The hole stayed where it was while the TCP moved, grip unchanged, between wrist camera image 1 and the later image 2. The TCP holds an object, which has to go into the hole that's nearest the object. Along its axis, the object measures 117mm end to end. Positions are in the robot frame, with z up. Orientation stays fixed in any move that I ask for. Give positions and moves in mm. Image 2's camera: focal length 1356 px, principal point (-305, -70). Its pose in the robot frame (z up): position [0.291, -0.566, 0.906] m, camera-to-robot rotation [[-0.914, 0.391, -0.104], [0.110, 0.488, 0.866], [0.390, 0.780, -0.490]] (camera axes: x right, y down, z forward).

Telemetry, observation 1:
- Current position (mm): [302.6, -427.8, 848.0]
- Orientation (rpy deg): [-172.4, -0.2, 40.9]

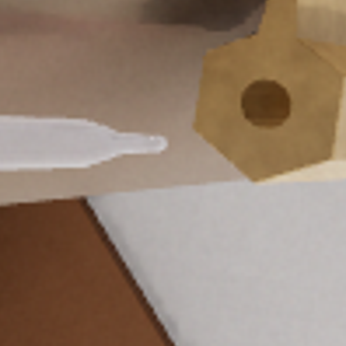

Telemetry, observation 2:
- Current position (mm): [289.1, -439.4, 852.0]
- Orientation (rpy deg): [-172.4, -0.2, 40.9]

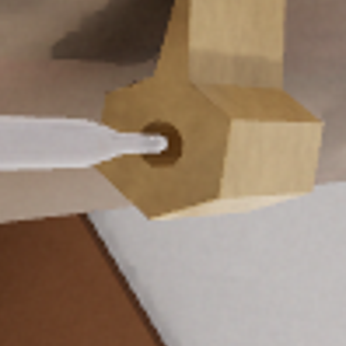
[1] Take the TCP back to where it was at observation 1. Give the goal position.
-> [302.6, -427.8, 848.0]

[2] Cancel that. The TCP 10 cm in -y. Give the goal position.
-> [289.1, -539.4, 852.0]

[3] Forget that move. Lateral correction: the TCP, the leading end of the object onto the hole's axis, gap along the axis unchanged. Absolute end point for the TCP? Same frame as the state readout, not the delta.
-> [289.5, -439.1, 851.9]
